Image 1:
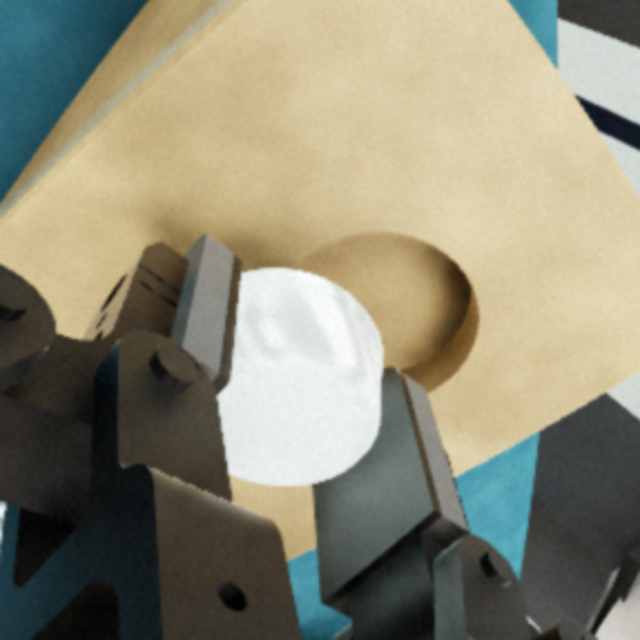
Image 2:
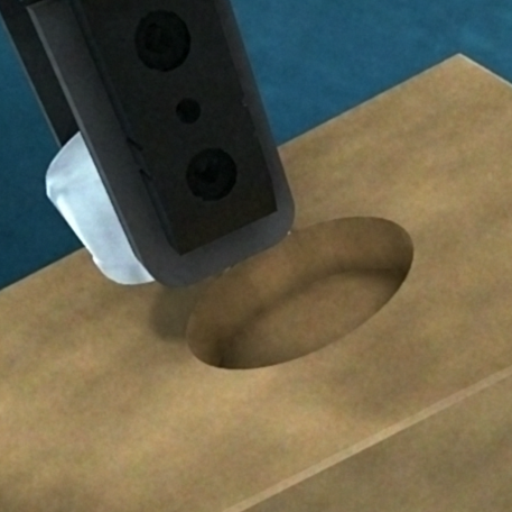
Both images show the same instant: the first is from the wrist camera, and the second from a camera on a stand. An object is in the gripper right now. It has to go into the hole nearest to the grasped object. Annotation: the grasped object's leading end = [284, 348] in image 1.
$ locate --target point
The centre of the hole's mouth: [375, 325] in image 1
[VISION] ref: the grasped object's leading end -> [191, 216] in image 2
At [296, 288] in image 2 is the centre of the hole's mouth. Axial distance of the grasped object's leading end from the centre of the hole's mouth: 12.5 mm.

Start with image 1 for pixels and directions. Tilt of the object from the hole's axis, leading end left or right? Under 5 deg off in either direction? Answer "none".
none
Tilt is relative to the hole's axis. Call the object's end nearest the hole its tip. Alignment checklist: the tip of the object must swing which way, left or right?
left
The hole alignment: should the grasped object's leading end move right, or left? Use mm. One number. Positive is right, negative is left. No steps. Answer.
15.4
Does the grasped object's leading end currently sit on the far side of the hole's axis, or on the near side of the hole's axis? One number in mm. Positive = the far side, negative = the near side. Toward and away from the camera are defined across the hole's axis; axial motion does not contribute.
-3.8
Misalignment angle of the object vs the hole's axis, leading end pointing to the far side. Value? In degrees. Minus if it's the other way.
-3
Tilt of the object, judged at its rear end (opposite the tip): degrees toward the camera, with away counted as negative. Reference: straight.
-3°
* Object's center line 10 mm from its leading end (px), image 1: [275, 390]
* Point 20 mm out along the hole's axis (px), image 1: [379, 398]
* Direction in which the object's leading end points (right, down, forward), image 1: [0.18, -0.57, 0.80]
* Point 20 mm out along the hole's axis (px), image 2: [239, 172]
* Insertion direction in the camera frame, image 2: [0.38, 0.71, 0.59]
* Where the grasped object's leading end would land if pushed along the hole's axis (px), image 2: [227, 282]
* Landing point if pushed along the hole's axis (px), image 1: [288, 306]
